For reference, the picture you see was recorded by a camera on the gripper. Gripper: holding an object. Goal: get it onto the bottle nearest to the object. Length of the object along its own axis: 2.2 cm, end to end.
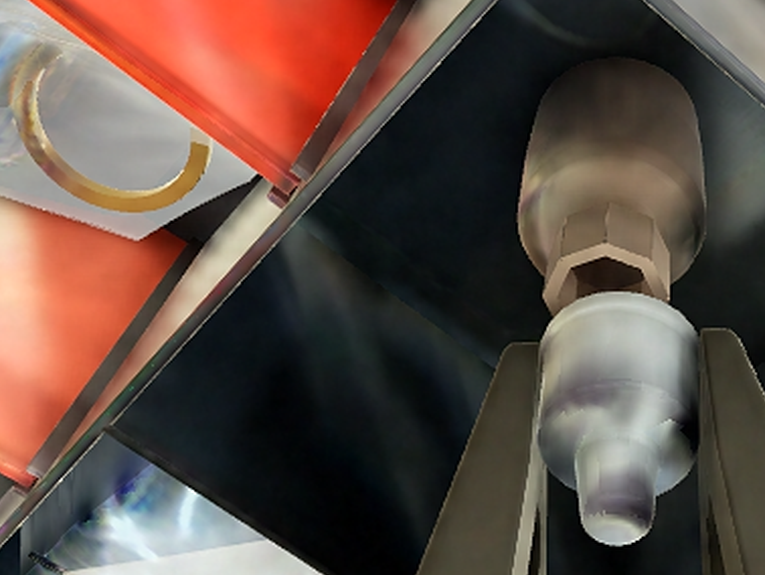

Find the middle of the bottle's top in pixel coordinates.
(605,297)
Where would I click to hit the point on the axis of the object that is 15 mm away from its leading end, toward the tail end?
(619,466)
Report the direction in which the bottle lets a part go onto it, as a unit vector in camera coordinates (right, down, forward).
[0.09, -0.46, 0.88]
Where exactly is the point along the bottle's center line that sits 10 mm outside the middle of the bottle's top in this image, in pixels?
(600,358)
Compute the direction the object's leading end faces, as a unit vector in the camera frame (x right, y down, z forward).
[0.07, -0.55, 0.83]
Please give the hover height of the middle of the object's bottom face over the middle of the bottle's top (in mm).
1.2
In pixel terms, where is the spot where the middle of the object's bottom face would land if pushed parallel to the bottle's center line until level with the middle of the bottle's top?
(622,346)
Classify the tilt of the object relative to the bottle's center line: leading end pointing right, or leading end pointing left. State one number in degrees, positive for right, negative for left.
-1
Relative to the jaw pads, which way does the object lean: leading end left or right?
Right
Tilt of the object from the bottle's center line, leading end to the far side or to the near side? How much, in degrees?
6° to the near side
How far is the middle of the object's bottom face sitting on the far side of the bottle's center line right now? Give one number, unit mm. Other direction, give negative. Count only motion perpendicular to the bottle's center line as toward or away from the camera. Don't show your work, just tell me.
+5.9
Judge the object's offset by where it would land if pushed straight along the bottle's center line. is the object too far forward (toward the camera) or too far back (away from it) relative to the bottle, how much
too far back, 5.9 mm
